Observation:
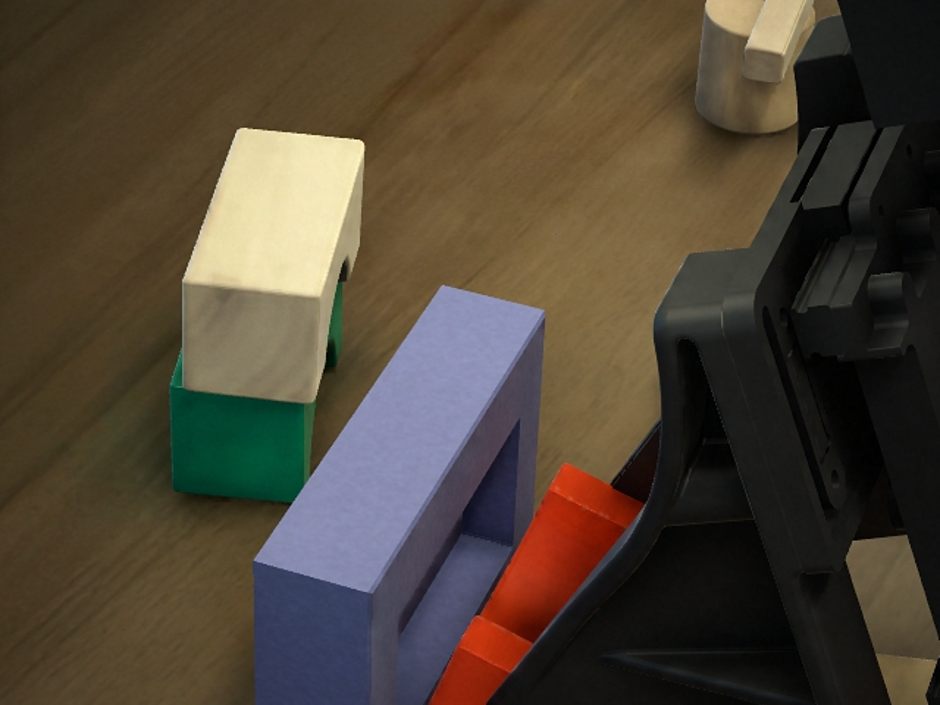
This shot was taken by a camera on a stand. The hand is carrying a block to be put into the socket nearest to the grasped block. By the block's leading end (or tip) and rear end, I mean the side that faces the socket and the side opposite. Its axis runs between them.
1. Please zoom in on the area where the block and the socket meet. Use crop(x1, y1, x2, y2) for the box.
crop(280, 265, 720, 705)
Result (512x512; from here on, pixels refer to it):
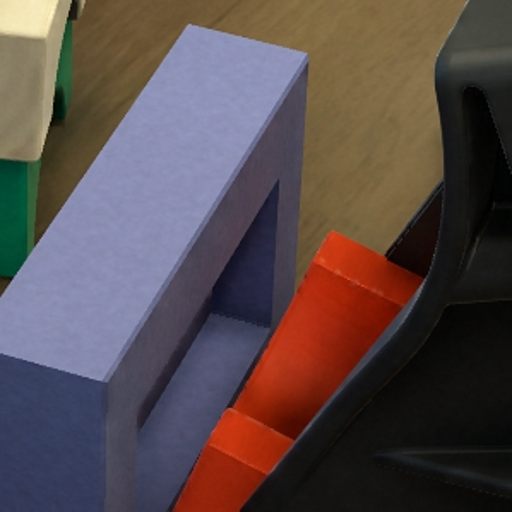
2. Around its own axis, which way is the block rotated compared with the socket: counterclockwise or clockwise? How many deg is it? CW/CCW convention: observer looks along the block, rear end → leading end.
1° clockwise
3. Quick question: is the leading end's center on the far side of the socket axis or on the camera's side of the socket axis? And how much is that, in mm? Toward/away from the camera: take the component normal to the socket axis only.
1.3 mm to the far side
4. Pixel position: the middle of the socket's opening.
[208, 368]
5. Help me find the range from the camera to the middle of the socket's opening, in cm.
54.8 cm
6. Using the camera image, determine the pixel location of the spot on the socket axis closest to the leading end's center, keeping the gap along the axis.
[242, 377]
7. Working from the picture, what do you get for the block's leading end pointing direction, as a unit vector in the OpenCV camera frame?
[-0.88, -0.47, 0.09]
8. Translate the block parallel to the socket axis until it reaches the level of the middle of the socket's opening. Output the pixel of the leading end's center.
[207, 378]
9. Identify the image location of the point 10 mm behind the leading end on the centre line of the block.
[295, 416]
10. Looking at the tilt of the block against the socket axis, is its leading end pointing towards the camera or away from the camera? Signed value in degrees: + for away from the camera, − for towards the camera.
-11
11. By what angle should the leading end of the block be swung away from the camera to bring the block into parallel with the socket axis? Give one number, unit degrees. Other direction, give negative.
11
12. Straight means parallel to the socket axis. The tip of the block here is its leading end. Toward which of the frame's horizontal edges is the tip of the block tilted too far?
Toward the top edge
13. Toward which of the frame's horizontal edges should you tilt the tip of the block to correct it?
Toward the bottom edge
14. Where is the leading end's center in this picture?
[241, 388]
